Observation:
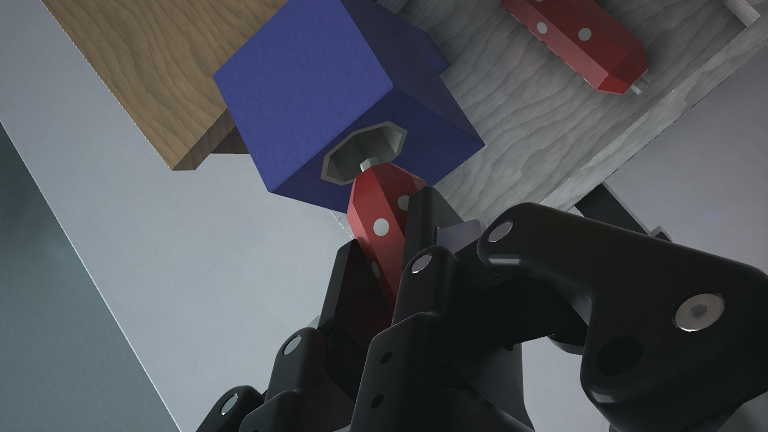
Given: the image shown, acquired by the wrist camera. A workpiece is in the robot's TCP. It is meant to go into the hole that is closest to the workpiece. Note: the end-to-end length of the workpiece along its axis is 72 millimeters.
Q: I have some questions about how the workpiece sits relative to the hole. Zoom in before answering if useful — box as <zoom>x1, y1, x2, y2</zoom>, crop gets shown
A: <zoom>280, 90, 510, 320</zoom>
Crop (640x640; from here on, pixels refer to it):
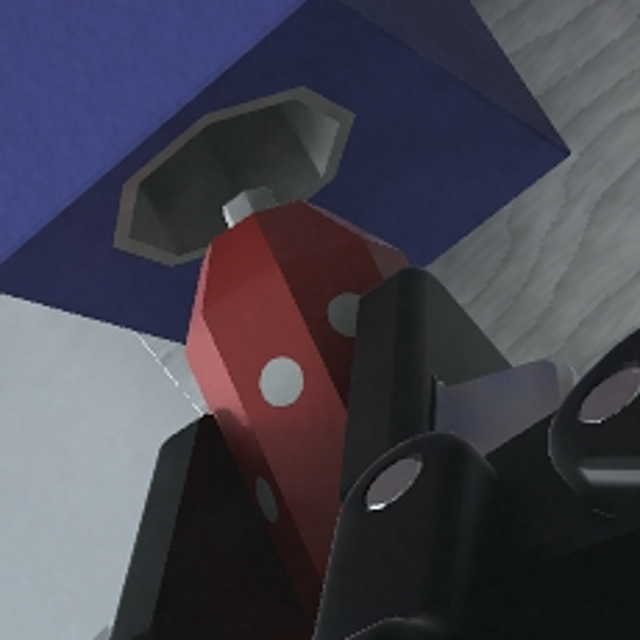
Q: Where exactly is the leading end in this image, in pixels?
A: (246, 200)
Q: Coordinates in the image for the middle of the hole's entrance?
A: (234, 180)
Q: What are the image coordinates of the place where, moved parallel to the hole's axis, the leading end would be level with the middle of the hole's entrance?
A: (227, 168)
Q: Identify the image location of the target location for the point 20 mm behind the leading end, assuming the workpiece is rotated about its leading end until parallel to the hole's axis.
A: (337, 360)
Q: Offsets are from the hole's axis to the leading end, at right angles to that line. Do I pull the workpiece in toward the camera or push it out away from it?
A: Push it out away from the camera, 2.9 mm.
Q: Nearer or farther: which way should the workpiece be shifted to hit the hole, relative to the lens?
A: Farther
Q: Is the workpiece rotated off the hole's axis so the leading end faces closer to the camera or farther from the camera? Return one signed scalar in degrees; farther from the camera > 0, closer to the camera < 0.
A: -5
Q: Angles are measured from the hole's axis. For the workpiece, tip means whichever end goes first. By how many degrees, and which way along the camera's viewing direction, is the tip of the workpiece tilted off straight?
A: 5° toward the camera
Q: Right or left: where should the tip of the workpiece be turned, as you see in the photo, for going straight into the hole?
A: left
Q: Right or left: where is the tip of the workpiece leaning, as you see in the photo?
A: right
